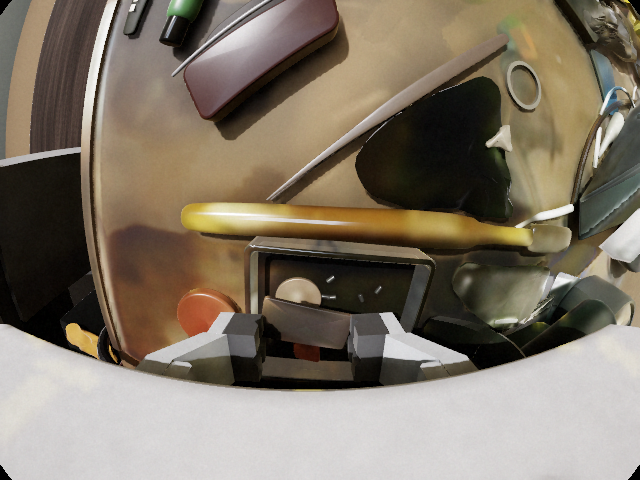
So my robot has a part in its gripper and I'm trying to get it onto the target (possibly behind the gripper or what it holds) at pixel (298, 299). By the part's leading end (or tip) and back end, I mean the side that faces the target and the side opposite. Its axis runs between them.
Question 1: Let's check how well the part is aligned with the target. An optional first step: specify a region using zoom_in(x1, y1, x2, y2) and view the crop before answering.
zoom_in(240, 190, 410, 360)
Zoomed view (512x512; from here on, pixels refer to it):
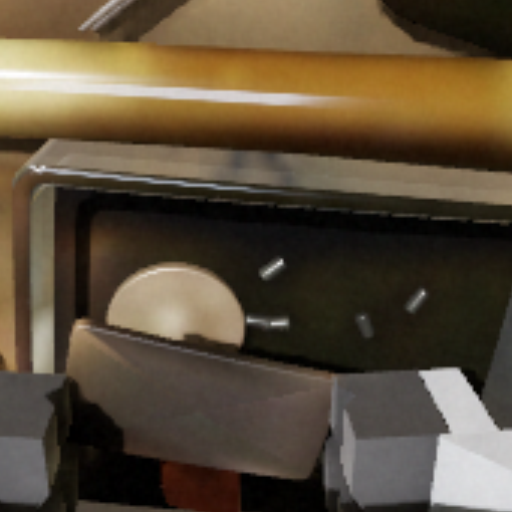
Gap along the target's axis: 24.1 mm

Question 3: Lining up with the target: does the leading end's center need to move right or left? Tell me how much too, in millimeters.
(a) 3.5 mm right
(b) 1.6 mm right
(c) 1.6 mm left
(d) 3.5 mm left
d
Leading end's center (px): (200, 400)
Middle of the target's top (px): (175, 329)

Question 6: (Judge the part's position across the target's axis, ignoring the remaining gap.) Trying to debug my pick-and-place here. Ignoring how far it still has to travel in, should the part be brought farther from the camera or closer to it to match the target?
Farther

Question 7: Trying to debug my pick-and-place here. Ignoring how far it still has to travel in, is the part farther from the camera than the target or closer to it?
Closer

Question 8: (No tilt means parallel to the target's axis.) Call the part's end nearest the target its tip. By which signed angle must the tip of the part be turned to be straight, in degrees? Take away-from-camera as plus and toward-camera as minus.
-3.3°

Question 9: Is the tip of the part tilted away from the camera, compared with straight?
Yes

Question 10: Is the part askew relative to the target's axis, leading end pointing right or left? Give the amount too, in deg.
Left, 0.4°
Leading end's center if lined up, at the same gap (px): (167, 437)
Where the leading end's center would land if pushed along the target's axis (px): (202, 295)
